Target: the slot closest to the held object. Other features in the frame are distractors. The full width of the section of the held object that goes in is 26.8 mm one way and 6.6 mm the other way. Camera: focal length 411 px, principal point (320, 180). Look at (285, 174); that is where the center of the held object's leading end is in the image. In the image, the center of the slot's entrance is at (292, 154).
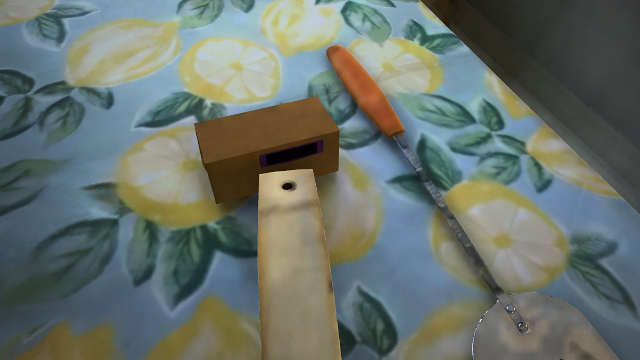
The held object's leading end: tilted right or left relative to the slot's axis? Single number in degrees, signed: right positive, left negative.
11
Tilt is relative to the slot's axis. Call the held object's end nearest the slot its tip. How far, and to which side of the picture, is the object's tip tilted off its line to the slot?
11° to the right
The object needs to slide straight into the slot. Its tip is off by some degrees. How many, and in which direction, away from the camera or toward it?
10 degrees, away from the camera.
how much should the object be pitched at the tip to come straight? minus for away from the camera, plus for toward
+10°
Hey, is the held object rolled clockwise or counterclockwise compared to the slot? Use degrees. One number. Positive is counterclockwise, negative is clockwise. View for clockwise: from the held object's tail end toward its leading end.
0
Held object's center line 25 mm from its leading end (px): (288, 208)
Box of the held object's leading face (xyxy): [259, 167, 310, 181]
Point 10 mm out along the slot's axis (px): (298, 166)
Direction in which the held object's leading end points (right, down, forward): [-0.12, -0.60, 0.79]
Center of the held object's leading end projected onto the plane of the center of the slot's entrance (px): (277, 158)
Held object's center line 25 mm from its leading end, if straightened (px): (302, 210)
